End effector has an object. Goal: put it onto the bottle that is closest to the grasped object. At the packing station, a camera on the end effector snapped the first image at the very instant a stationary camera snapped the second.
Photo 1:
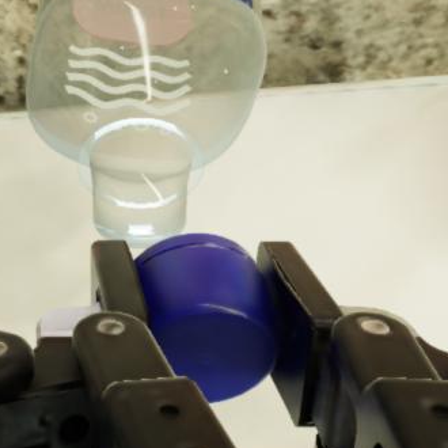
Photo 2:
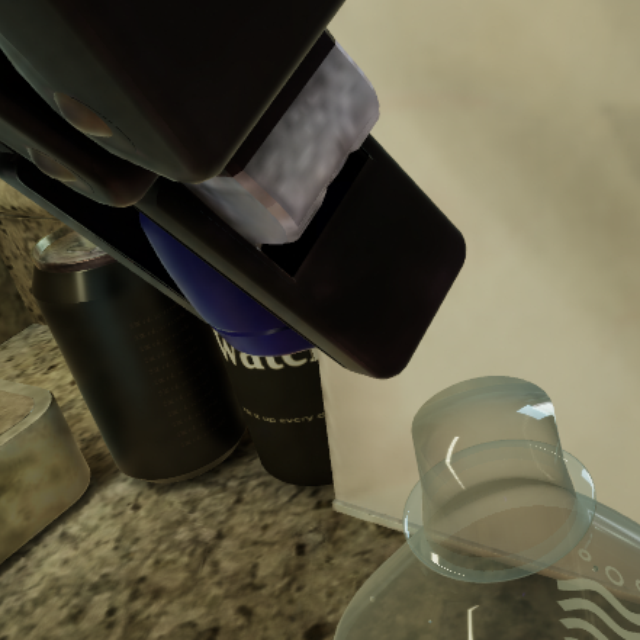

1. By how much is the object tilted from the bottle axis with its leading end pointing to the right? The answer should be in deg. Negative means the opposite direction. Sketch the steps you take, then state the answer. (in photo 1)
Leading end at [189, 283]
20 mm back along its center line: [204, 354]
If it were straight, that would be at [191, 367]
The difference has a component of 11.8 px to the right
At about 5.26 px/mm, that's 11.8 / 5.26 = 2.2 mm
Its rear end leans asin(2.2 / 20) = 6° that way, so its leading end points to the left
Answer: -6
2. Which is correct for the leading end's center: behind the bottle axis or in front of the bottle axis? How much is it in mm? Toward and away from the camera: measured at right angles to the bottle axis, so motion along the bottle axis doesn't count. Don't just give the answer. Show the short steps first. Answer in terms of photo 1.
Photo 1: leading end at [189, 283], bottle at [139, 220]
Photo 2: leading end at [323, 288], bottle at [482, 417]
Let g be the gap along the axis, d the offset away from photo 1's camera, and s the offset to the right in photo 1
s ≈ 11.2 mm
In photo 1 it looks 13.1 mm out along the axis: 0.77 g + 0.64 d - 0.02 s = 13.1
In photo 2 it looks -18.1 mm across the axis (right is positive): 0.66 d - 0.75 s = -18.1
Solving: g = 29.5 mm, d = -14.7 mm
Answer: in front, 14.7 mm
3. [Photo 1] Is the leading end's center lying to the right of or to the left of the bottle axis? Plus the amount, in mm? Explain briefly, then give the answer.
Leading end at [189, 283], bottle at [139, 220]
Gap along the axis ≈ 29.7 mm
Pushed straight on, it lands at [186, 179]
Its miss has a component of 47.0 px to the right
Scale that way ≈ 4.2 px/mm
Offset = 47.0 / 4.2 = 11.2 mm
Answer: right, 11.2 mm
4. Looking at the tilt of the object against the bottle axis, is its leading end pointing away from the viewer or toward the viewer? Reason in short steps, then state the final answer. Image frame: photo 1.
If it were straight, the object would be seen about 54° from end-on
It's seen about 43° from end-on
Its rear end leans 54 - 43 = 11° toward the viewer, so its leading end points away from the viewer
Answer: away
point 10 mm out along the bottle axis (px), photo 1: [138, 252]
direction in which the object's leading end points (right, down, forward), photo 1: [-0.02, -0.64, 0.77]
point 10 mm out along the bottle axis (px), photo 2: [472, 365]
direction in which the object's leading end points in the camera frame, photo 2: [0.32, 0.76, 0.56]
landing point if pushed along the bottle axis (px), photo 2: [370, 454]
